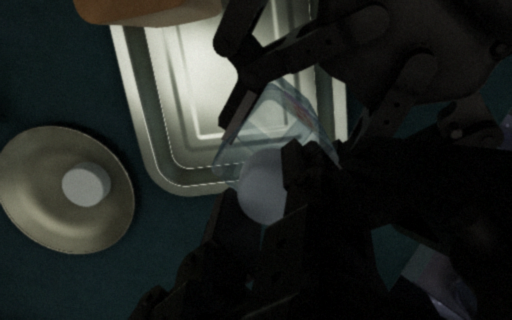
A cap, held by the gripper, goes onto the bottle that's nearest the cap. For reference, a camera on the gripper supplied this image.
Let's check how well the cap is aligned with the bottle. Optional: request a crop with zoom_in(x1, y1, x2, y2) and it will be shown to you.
zoom_in(200, 80, 340, 220)
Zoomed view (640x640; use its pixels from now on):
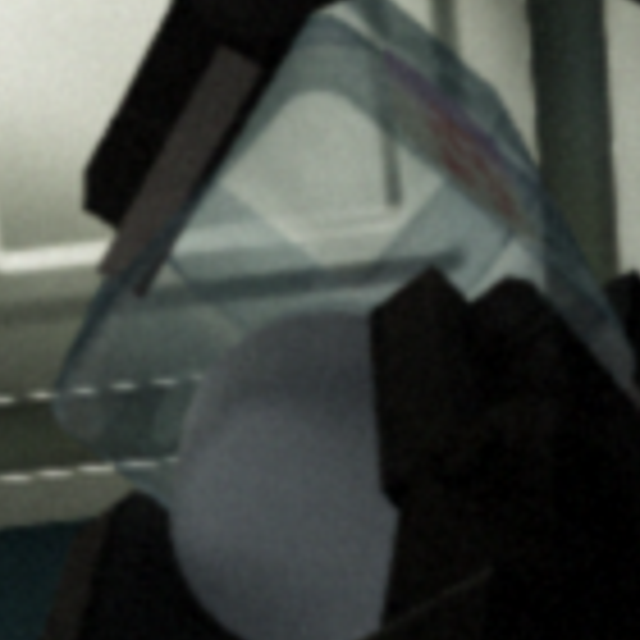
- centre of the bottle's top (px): (337,405)
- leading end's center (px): (334,452)
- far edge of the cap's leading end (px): (334,585)
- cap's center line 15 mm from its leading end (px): (333,528)
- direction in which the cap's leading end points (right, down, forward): [0.05, -0.39, 0.92]
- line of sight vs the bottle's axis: 21°
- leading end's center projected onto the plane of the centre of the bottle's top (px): (334,404)
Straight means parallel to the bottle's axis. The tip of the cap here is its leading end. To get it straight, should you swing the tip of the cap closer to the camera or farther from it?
farther
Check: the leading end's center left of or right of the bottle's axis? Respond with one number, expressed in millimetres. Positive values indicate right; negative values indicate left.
-0.2
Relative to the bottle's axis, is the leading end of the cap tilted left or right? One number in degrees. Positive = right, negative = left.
0
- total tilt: 3°
